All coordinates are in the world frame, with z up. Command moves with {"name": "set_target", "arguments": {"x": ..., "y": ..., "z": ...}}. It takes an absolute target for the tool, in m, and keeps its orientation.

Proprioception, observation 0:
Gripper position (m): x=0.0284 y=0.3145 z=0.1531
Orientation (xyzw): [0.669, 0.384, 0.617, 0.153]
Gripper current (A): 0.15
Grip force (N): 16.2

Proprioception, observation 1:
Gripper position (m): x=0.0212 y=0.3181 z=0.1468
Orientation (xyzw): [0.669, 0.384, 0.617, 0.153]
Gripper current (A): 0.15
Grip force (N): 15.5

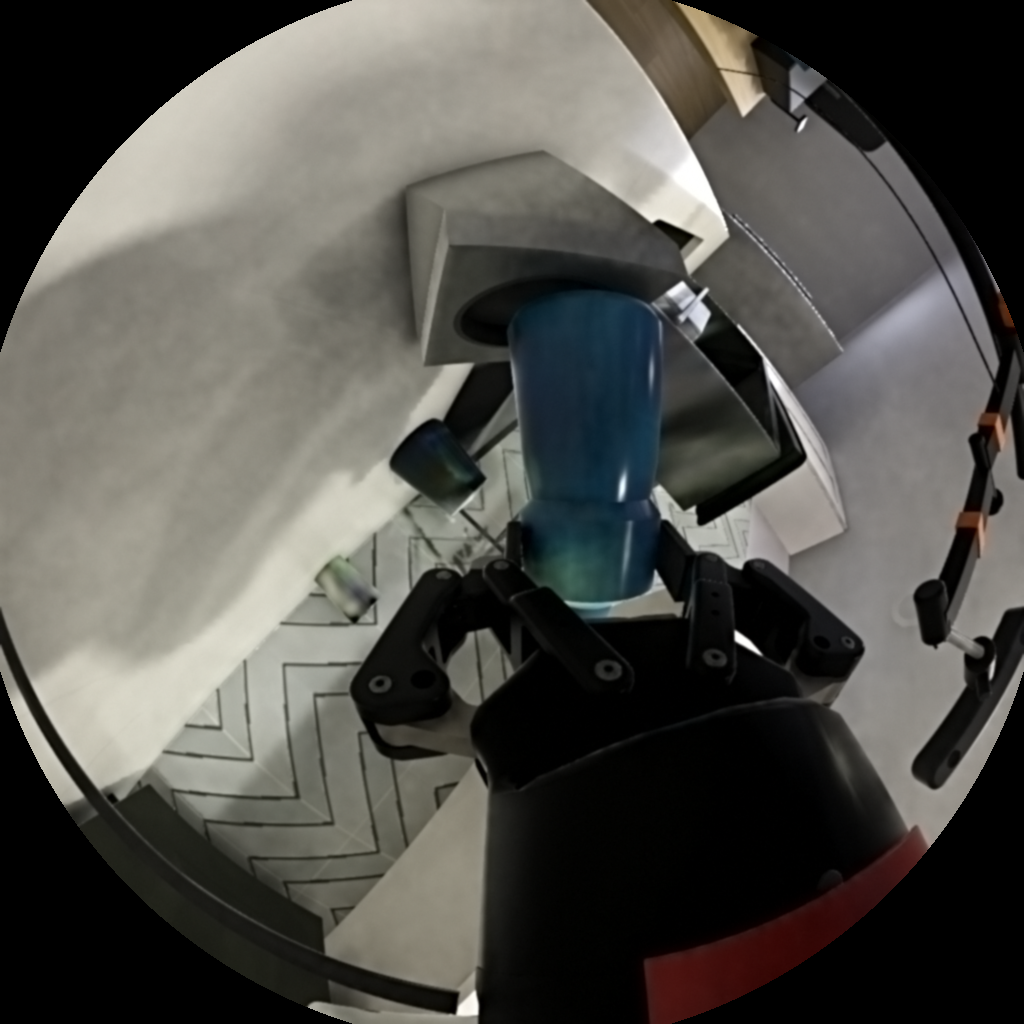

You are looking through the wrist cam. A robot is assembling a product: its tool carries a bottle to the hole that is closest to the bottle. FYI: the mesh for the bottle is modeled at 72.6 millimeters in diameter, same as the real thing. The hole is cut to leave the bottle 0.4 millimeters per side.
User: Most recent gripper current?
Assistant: 0.15 A
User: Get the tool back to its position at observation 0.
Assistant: {"name": "set_target", "arguments": {"x": 0.0284, "y": 0.3145, "z": 0.1531}}
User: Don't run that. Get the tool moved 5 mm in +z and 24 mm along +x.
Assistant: {"name": "set_target", "arguments": {"x": 0.0452, "y": 0.3181, "z": 0.1518}}
